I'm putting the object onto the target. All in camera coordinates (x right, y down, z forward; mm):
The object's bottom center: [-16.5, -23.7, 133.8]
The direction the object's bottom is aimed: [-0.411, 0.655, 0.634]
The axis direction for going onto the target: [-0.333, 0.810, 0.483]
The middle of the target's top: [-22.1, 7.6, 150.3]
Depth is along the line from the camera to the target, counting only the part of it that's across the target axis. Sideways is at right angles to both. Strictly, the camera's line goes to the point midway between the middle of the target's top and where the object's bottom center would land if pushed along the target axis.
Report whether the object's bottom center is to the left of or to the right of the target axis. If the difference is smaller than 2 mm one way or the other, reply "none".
Left

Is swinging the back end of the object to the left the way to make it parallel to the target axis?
Yes

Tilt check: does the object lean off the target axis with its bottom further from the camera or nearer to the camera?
Further

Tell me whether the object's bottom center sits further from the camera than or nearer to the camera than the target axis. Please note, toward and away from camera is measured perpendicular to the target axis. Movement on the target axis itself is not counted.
Further
